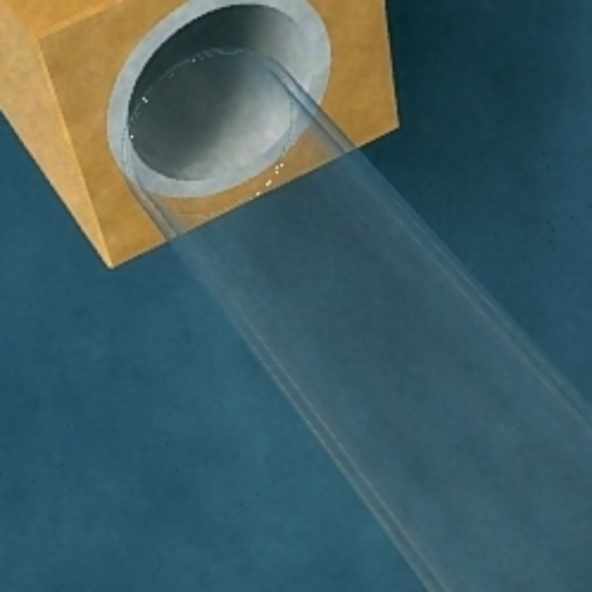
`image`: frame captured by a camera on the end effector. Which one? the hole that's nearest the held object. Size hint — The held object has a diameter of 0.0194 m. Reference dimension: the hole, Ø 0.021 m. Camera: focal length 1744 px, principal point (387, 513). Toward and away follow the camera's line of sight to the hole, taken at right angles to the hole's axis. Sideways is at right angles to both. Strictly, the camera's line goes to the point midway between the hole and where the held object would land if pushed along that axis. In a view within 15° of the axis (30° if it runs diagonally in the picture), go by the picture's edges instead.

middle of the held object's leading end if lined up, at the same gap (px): (246, 126)
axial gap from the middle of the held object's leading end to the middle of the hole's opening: 5.5 mm
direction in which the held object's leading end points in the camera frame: [-0.48, -0.64, 0.60]
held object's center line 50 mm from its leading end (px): (469, 447)
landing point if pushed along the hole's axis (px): (186, 103)
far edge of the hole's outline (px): (265, 151)
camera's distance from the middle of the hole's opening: 18.2 cm
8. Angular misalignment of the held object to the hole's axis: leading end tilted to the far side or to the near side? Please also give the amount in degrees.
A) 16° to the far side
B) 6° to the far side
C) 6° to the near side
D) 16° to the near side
B
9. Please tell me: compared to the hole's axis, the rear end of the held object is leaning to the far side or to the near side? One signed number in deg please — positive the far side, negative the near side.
-6
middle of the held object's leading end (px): (210, 134)
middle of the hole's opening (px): (221, 95)
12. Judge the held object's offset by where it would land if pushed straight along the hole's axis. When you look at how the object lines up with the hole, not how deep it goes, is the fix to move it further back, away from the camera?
Yes
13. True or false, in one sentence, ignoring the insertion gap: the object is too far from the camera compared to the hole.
False, it is not too far from the camera.
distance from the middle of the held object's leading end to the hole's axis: 4.0 mm
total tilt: 6°
